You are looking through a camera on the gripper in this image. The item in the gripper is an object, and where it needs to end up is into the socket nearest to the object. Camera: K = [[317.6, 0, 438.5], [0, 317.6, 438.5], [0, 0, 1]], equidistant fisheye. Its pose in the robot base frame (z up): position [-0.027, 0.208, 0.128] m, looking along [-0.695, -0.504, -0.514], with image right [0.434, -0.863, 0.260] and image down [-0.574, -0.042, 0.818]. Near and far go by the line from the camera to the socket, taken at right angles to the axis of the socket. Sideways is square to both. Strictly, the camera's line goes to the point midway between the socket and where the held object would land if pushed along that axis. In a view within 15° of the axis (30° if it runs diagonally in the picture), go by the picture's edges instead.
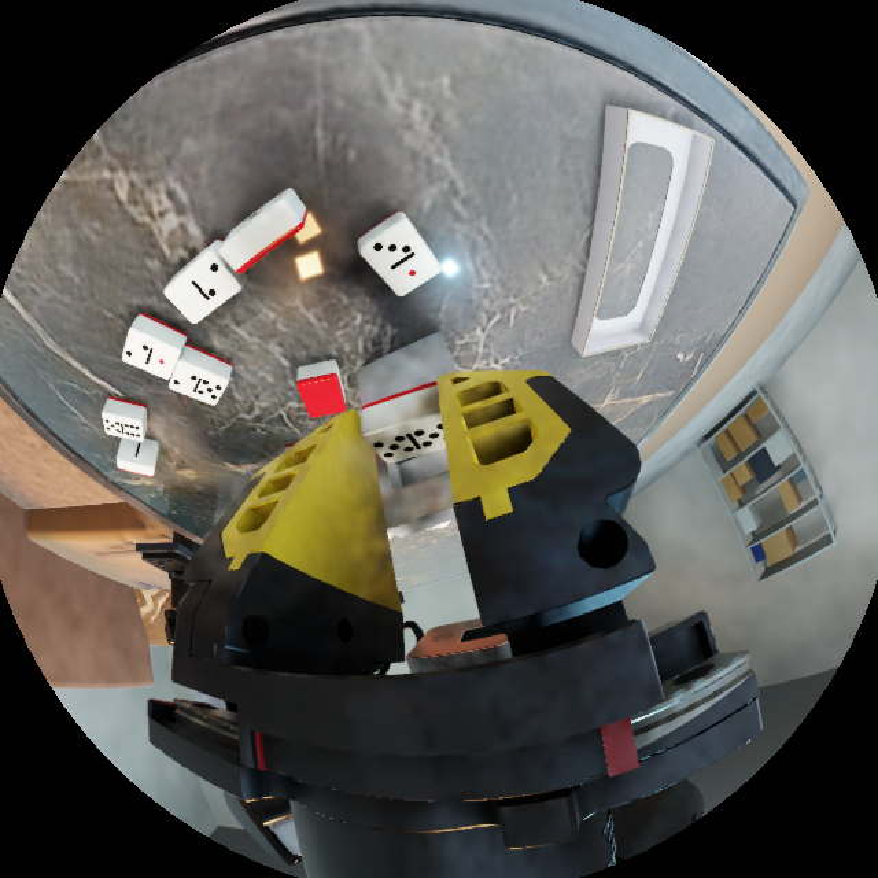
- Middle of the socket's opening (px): [425, 457]
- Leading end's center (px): [422, 439]
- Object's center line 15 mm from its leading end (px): [407, 418]
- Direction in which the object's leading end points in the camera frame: [0.29, 0.46, 0.84]
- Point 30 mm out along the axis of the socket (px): [393, 421]
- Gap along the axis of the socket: 13 mm
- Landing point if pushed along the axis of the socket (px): [434, 453]
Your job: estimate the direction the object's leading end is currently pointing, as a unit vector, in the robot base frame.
[-0.72, -0.69, 0.02]
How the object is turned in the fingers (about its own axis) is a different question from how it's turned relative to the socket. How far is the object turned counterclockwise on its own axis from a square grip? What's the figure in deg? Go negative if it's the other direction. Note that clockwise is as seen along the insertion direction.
-2
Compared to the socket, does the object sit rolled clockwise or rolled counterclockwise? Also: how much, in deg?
7° clockwise
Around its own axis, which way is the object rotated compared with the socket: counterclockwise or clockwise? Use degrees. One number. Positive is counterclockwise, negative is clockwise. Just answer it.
-7
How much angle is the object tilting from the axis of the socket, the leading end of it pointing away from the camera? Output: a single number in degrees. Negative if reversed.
-1
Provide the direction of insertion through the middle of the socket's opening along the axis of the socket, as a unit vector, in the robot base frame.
[-0.70, -0.71, 0.00]
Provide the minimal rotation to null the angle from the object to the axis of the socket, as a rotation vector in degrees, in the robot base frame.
[1, -1, 2]
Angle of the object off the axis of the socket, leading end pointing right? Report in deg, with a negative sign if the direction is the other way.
-2
